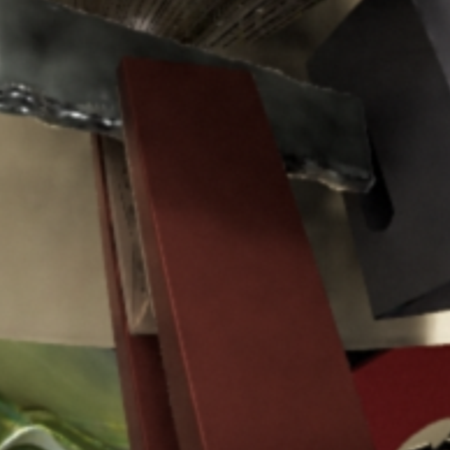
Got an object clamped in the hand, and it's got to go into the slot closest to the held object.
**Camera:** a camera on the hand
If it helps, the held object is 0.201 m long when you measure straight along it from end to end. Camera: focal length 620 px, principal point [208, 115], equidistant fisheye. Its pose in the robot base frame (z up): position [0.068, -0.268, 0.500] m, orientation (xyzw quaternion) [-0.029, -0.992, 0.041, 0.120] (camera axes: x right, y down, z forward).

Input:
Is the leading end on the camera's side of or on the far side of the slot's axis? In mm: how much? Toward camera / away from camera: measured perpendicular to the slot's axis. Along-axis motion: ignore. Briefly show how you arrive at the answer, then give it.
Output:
Leading end at [364, 145], slot at [367, 178]
Gap along the axis ≈ 3.7 mm
Pushed straight in, it lands at [377, 147]
Its miss has a component of 7.2 px towards the camera
Scale that way ≈ 3.22 px/mm
Offset = 7.2 / 3.22 = 2.2 mm
=> Camera's side, 2.2 mm
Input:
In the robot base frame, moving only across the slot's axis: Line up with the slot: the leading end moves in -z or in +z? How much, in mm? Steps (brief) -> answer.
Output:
Move down in the image ≈ 6.7 mm, along [0.16, 0.98, -0.07]
Move away from the camera ≈ 2.2 mm, along [0.22, -0.10, -0.97]
z: 6.7 × -0.07 + 2.2 × -0.97 = -2.6 mm
=> -z, 2.6 mm
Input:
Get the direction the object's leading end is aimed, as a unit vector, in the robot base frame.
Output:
[-0.95, 0.28, -0.13]
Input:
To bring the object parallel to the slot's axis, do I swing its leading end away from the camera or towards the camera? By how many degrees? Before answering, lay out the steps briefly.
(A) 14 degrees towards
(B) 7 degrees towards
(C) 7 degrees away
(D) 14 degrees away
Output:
If it were straight, the object would be seen about 49° from end-on
It's seen about 56° from end-on
Its rear end leans 56 - 49 = 7° away from the camera, so its leading end points towards the camera
=> C
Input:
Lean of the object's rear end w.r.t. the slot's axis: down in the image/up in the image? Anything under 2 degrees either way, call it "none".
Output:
Up
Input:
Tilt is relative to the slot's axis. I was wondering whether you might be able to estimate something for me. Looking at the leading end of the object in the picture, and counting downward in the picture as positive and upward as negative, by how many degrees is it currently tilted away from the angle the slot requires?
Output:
+8°
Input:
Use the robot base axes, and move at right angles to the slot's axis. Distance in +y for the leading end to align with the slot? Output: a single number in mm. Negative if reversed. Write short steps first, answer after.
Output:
Move down in the image ≈ 6.7 mm, along [0.16, 0.98, -0.07]
Move away from the camera ≈ 2.2 mm, along [0.22, -0.10, -0.97]
y: 6.7 × 0.98 + 2.2 × -0.1 = 6.3 mm
=> 6.3
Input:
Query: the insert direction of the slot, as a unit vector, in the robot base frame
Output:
[-0.96, 0.14, -0.23]
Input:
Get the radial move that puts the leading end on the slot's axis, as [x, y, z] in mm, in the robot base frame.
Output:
[1.6, 6.4, -2.6]
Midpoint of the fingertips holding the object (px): [169, 100]
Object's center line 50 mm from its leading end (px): [124, 78]
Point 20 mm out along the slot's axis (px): [288, 172]
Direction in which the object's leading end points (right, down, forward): [0.91, 0.25, 0.34]
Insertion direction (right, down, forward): [0.89, 0.12, 0.45]
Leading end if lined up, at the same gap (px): [353, 177]
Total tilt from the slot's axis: 10 degrees
